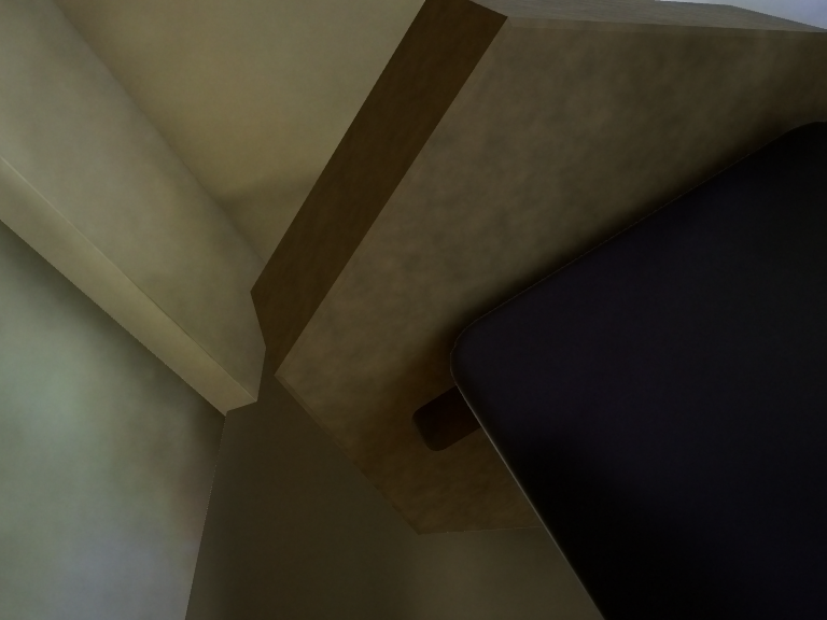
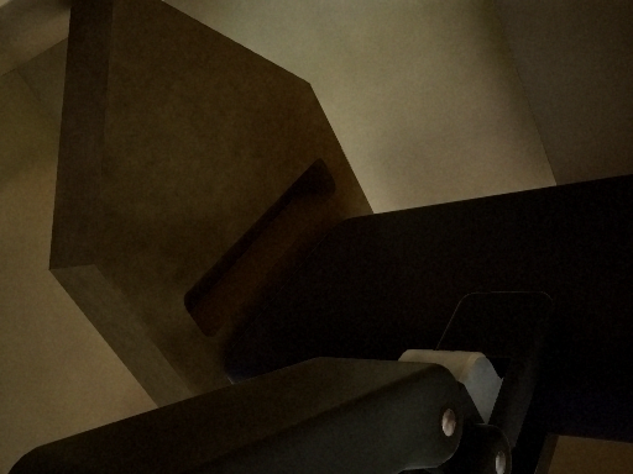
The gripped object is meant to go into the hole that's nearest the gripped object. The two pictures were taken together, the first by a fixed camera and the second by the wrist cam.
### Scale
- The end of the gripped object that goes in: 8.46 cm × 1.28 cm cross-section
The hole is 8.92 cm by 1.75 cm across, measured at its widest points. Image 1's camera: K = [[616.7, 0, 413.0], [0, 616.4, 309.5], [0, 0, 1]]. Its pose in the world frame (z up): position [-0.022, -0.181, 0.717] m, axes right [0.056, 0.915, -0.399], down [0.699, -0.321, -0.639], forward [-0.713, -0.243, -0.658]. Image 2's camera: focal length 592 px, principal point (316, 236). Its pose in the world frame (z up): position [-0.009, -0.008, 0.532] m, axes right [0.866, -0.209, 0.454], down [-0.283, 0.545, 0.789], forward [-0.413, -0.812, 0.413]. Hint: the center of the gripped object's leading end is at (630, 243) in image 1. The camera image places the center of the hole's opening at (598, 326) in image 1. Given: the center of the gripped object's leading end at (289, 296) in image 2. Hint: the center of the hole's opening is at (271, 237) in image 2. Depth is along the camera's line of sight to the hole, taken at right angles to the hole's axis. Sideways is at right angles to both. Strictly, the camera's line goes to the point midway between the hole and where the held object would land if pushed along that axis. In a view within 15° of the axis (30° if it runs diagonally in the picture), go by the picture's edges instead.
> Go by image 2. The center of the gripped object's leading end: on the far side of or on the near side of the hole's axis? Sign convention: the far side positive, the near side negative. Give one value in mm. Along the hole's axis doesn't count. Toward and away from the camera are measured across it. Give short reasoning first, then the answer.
Image 2: leading end at (289, 296), hole at (271, 237)
Image 1: leading end at (630, 243), hole at (598, 326)
Let g be the gap along the axis, d the offset away from image 2's camera, and s the offset downward in image 2
s ≈ 21.7 mm
In image 2 it looks 3.6 mm out along the axis: 0.7 g + 0.71 d - 0.05 s = 3.6
In image 1 it looks -7.3 mm out along the axis: 0.8 g - 0.49 d - 0.36 s = -7.3
Solving: g = 2.9 mm, d = 3.7 mm
Final answer: 3.7

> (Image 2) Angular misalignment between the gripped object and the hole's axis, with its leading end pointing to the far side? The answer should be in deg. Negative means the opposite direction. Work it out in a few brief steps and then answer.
If it were straight, the gripped object would be seen about 46° from end-on
It's seen about 45° from end-on
Its back end leans 46 - 45 = 1° to the near side, so its leading end points to the far side
Final answer: 1

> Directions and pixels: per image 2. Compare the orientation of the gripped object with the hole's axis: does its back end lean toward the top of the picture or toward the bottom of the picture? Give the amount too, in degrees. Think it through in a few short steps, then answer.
Leading end at (289, 296)
50 mm back along its center line: (406, 290)
If it were straight, that would be at (407, 292)
The difference has a component of 1.6 px toward the top of the picture
At about 3.29 px/mm, that's 1.6 / 3.29 = 0.5 mm
Its back end leans asin(0.5 / 50) = 1° that way, so its leading end points toward the bottom of the picture
Final answer: up, 1°

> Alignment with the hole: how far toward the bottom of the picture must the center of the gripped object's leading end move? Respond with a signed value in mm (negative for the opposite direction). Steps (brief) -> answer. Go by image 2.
Leading end at (289, 296), hole at (271, 237)
Gap along the axis ≈ 3.0 mm
Pushed straight in, it lands at (283, 296)
Its miss has a component of 59.9 px toward the bottom of the picture
Scale that way ≈ 2.76 px/mm
Offset = 59.9 / 2.76 = 21.7 mm
Final answer: -21.7
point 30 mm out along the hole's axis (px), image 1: (696, 425)
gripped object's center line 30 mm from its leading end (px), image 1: (752, 338)
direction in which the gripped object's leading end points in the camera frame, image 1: [-0.36, -0.56, 0.74]
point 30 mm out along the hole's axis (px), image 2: (335, 229)
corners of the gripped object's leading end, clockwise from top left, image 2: (332, 223), (345, 246), (235, 386), (217, 360)
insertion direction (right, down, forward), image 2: [-0.75, 0.09, 0.65]
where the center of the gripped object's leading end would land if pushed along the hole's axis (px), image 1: (621, 235)

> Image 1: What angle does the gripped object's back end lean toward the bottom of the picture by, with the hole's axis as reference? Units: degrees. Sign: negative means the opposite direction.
0
